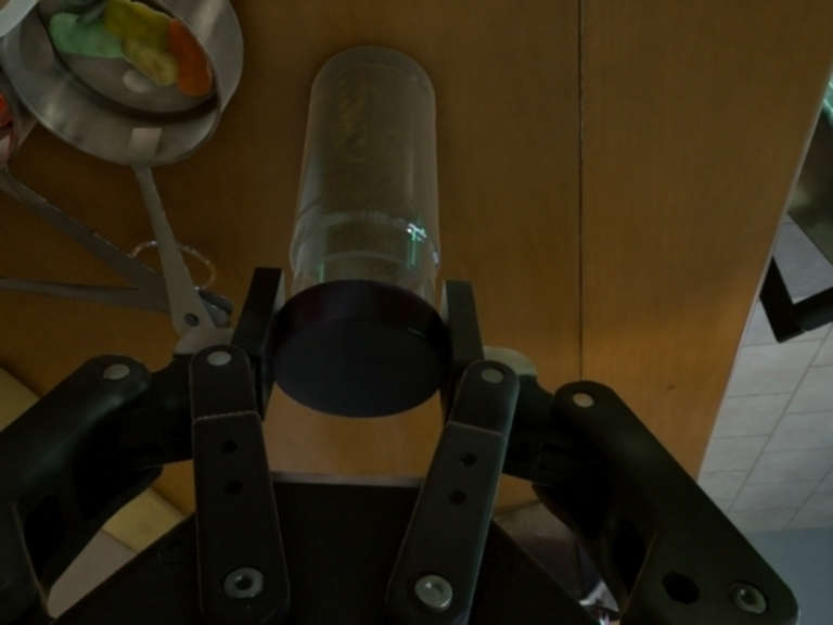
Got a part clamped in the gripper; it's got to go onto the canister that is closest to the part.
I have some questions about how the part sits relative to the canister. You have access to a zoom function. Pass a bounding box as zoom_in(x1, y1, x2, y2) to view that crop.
zoom_in(200, 180, 480, 460)
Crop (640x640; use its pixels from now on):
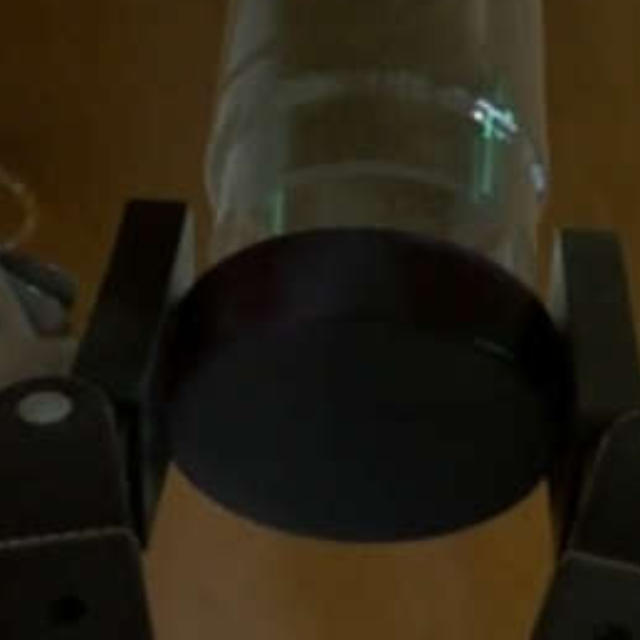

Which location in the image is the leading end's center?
(366, 354)

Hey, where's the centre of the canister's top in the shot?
(374, 270)

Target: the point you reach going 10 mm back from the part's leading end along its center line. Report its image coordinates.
(361, 427)

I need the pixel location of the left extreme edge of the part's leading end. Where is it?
(170, 344)

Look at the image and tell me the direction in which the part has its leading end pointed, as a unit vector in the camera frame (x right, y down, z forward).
[0.00, -0.77, 0.63]

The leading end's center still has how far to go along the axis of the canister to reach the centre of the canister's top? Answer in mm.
11.7 mm

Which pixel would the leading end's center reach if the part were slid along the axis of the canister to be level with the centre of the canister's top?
(370, 272)

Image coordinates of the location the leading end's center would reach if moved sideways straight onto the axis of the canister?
(370, 351)

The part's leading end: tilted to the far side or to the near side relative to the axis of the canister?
Far side

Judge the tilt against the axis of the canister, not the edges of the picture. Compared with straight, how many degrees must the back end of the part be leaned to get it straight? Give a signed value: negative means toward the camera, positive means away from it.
+3°

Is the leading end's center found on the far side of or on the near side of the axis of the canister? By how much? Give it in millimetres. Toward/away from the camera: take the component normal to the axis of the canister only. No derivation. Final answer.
0.6 mm to the far side
